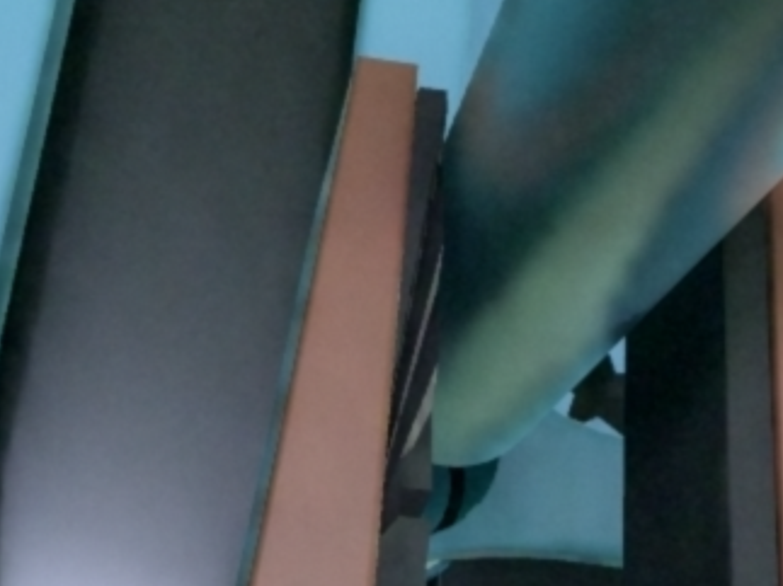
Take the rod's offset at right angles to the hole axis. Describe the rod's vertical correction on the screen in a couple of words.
Move it down
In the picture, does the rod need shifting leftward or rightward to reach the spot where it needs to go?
It needs shifting leftward.
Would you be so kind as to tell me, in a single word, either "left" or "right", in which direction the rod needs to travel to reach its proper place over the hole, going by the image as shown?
left
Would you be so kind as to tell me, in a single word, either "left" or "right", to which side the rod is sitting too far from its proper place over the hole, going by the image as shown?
right
